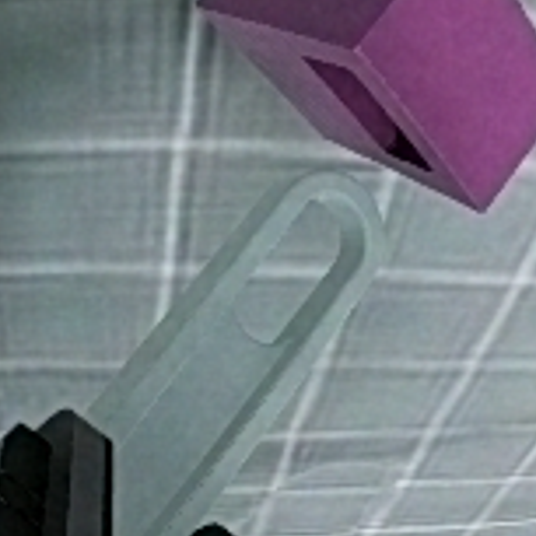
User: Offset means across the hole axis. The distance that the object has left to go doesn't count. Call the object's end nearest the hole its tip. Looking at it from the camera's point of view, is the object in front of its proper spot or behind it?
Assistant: behind
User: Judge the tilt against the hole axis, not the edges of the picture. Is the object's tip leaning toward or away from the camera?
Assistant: It's leaning away from the camera.
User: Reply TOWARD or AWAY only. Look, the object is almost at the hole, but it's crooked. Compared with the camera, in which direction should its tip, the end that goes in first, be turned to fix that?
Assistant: TOWARD
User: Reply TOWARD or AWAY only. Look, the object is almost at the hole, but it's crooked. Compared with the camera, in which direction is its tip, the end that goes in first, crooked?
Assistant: AWAY
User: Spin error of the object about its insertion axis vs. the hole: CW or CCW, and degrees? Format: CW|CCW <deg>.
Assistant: CCW 14
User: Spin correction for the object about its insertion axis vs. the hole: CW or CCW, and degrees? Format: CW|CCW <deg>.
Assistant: CW 14
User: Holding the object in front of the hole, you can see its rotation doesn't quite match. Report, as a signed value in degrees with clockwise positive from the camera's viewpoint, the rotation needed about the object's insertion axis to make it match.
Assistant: +14 degrees
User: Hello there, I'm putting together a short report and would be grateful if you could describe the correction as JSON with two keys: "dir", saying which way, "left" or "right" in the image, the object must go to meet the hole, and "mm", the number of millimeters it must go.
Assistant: {"dir": "left", "mm": 5.1}
